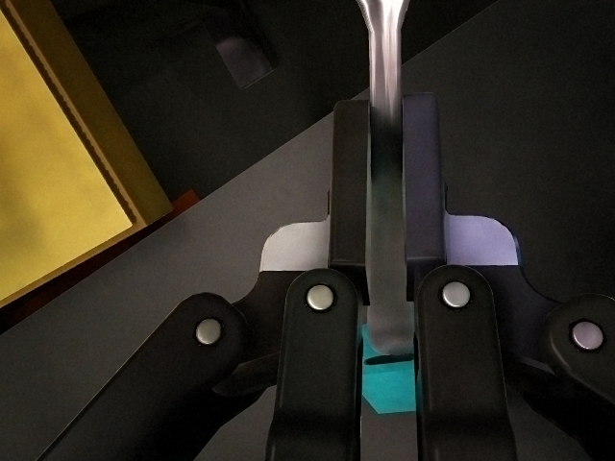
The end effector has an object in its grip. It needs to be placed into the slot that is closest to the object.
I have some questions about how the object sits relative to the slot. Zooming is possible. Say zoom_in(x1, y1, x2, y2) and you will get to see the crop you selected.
zoom_in(270, 240, 420, 390)
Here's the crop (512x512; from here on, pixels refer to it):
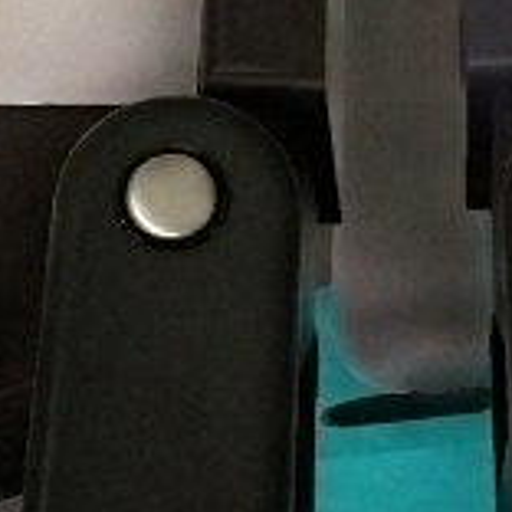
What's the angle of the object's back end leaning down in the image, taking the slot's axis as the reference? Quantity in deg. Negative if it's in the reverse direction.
-3
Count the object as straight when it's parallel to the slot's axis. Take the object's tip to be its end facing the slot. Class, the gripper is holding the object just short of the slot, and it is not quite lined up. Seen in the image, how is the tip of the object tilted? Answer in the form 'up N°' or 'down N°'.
down 3°
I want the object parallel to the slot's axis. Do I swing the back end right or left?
left
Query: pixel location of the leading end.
(417, 387)
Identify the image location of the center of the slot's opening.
(408, 405)
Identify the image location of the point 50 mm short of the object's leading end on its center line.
(400, 51)
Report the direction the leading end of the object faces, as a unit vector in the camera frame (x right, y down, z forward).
[0.13, 0.67, 0.73]
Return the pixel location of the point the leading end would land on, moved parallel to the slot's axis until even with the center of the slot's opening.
(427, 402)
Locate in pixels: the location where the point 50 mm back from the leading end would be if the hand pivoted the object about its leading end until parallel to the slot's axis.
(234, 108)
